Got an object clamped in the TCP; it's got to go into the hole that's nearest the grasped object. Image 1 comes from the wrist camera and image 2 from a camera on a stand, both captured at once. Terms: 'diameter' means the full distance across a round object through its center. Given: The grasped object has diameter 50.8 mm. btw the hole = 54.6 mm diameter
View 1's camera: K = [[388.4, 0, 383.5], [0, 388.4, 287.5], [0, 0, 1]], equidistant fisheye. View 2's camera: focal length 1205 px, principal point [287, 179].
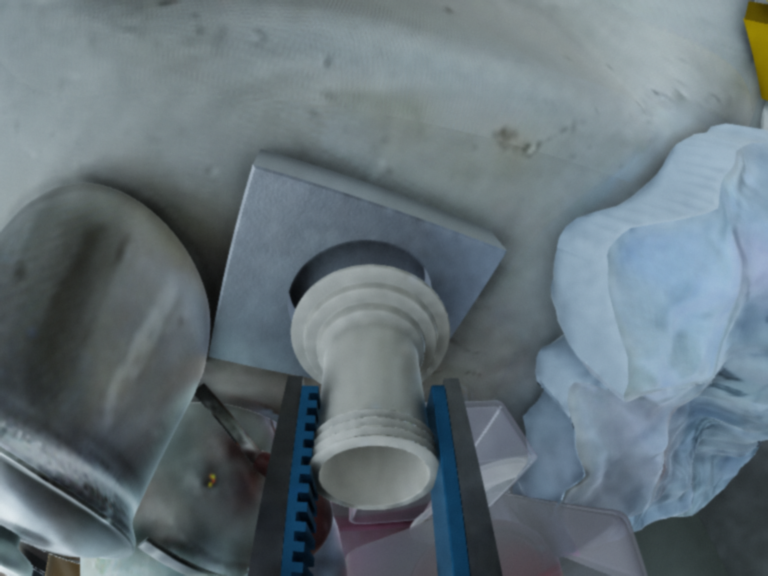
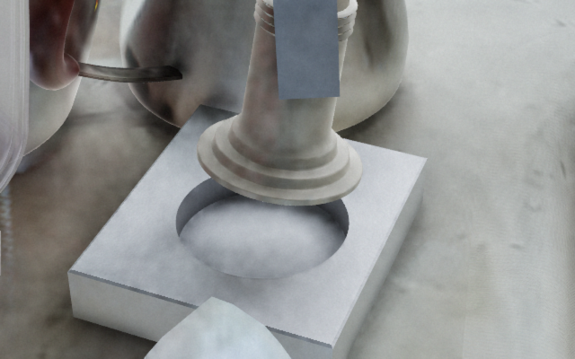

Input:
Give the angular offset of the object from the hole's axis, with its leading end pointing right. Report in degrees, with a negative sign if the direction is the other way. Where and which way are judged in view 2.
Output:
-8

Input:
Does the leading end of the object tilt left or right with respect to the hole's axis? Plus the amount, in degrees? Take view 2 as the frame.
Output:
8° left

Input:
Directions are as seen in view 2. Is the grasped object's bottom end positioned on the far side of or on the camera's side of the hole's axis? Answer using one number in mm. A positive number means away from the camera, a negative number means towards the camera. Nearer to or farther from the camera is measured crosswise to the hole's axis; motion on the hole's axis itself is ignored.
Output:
-0.3

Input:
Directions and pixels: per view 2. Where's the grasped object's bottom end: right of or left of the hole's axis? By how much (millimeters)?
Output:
5.1 mm right

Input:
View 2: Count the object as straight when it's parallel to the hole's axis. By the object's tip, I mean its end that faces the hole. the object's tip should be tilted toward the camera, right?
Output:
no

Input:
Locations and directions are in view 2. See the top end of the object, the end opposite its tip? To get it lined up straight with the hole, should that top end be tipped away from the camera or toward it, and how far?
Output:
Toward the camera, 7 degrees.

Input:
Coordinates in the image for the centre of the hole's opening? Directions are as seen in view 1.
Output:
[361, 304]

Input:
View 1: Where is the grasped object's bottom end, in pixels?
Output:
[370, 336]

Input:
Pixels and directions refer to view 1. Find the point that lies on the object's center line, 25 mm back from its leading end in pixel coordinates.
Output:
[371, 390]

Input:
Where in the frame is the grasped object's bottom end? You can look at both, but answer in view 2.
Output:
[279, 160]

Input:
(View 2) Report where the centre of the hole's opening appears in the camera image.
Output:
[262, 219]

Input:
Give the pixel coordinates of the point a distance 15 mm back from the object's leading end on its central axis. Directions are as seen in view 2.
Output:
[286, 117]

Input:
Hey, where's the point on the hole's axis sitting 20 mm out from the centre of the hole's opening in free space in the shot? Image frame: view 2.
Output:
[262, 169]

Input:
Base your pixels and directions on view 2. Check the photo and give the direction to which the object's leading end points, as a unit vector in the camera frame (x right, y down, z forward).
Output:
[-0.15, 0.85, 0.51]

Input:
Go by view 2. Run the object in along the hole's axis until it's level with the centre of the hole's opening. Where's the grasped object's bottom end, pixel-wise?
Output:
[278, 219]

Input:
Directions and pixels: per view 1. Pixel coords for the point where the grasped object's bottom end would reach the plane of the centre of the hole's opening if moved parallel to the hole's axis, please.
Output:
[361, 293]
